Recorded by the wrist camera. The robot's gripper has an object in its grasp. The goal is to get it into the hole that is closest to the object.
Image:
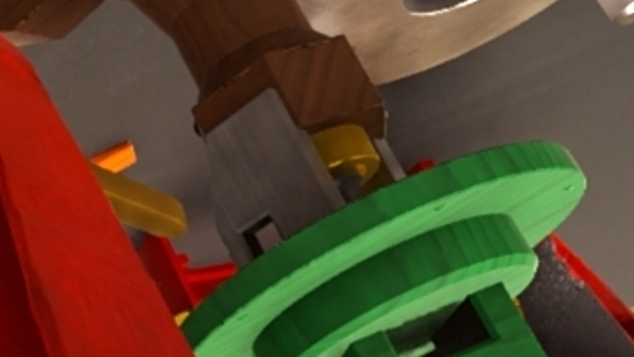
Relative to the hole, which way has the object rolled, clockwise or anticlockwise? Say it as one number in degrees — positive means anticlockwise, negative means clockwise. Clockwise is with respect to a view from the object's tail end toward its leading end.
-7.2
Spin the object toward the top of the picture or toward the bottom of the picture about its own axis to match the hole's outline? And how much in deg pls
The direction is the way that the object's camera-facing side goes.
Up, 7.2°
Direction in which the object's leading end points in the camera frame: [0.60, 0.27, 0.75]
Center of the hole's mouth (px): (261, 239)
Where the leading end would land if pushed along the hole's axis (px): (264, 224)
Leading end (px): (177, 221)
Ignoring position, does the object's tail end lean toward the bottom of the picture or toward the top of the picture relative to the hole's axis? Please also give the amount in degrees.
Up, 11.2°
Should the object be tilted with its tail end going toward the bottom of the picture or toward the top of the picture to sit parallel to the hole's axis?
Down
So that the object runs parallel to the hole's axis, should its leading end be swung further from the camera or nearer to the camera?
Nearer
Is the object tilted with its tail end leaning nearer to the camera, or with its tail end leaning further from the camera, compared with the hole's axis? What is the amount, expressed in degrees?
Nearer, 2.6°
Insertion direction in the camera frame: [0.66, 0.07, 0.75]
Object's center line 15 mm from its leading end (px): (120, 198)
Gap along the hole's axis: 24 mm
